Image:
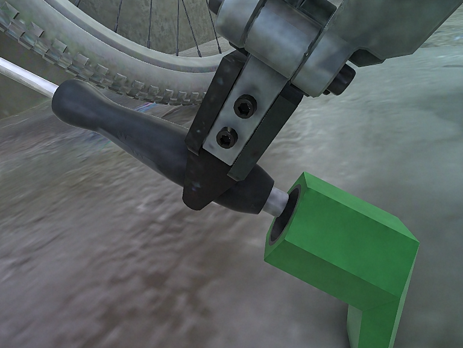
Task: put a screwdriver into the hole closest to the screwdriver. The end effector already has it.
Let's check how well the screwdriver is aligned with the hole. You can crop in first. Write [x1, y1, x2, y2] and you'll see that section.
[90, 50, 340, 300]
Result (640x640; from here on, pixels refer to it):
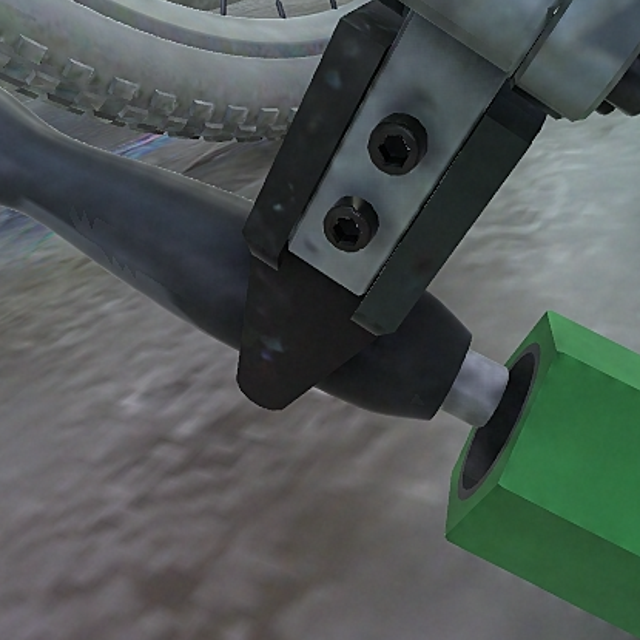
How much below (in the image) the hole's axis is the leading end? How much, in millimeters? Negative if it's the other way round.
-2.6
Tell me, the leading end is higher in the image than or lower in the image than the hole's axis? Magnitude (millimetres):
higher, 2.6 mm
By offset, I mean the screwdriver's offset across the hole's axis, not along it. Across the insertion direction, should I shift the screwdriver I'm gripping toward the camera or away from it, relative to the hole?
I should shift it toward the camera.
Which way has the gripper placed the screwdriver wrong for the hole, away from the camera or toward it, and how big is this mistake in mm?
Away from the camera, 3.0 mm.
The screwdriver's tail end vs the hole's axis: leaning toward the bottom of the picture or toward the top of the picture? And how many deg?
0°
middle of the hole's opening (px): (497, 420)
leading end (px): (494, 399)
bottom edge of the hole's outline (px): (463, 488)
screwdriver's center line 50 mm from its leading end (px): (204, 254)
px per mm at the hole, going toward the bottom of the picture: 6.7
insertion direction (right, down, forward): [0.89, 0.45, -0.02]
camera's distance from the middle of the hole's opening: 11.0 cm
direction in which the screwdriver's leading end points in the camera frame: [0.90, 0.44, -0.03]
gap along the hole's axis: 1.2 mm
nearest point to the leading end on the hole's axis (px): (489, 416)
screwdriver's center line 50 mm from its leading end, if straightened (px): (204, 253)
